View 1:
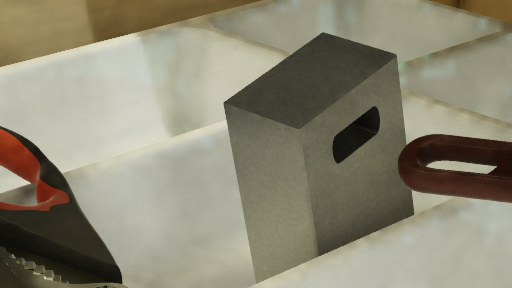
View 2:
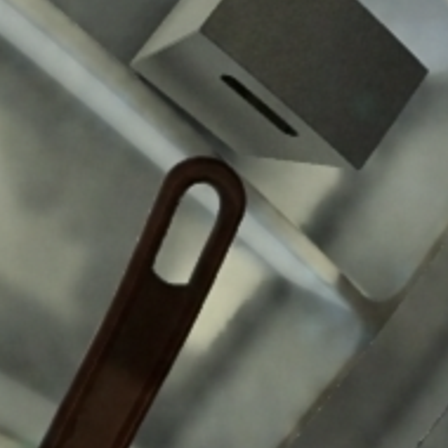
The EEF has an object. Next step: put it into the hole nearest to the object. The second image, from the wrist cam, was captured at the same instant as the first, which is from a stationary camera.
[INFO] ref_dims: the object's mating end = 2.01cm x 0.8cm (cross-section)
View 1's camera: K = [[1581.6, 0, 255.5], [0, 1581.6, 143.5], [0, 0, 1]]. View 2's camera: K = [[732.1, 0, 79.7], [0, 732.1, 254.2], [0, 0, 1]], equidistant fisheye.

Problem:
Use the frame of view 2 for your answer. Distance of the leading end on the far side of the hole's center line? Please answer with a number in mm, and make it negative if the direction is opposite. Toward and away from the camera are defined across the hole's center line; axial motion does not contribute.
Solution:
5

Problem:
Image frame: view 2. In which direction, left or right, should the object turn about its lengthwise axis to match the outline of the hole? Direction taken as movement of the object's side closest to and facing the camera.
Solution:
right

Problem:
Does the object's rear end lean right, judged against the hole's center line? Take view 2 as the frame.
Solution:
yes

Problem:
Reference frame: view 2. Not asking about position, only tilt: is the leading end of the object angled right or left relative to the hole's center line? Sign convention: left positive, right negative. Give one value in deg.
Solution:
13

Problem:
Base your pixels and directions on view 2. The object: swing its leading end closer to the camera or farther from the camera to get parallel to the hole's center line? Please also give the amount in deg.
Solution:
0°

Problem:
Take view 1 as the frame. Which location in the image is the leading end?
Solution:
(401,159)

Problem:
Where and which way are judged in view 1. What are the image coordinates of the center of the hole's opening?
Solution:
(356,134)

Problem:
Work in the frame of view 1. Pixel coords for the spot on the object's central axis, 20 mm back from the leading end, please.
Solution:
(466,167)

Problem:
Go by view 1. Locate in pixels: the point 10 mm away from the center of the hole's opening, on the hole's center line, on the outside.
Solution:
(384,144)

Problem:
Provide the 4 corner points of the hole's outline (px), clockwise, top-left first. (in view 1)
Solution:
(330,139), (378,102), (381,130), (334,167)

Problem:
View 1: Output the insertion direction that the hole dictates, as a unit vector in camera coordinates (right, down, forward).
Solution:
[-0.74, -0.27, 0.61]

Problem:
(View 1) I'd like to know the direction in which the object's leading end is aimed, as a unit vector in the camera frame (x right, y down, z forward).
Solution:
[-0.85, -0.11, 0.51]

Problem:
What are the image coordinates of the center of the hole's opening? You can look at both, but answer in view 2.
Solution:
(259,105)

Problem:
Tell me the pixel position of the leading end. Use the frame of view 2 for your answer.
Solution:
(220,159)

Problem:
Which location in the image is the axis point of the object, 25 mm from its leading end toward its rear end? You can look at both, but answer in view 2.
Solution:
(174,261)

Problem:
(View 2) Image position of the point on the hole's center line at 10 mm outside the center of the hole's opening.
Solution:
(232,141)

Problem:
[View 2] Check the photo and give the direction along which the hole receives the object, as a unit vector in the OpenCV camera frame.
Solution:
[0.61, -0.79, -0.08]

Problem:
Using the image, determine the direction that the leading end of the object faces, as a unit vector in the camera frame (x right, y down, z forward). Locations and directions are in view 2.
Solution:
[0.42, -0.91, -0.05]

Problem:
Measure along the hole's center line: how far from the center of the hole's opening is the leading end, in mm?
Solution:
14 mm

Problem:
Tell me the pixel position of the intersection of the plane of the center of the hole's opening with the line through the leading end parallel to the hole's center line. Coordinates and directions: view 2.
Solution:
(257,110)

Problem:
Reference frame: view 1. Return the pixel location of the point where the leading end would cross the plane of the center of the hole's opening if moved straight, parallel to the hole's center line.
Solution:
(361,145)

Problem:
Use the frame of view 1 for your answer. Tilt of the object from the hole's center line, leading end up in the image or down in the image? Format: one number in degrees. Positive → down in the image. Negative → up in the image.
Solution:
11

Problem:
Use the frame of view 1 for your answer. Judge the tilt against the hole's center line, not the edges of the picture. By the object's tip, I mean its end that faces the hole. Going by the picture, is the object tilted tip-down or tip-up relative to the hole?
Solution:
tip-down
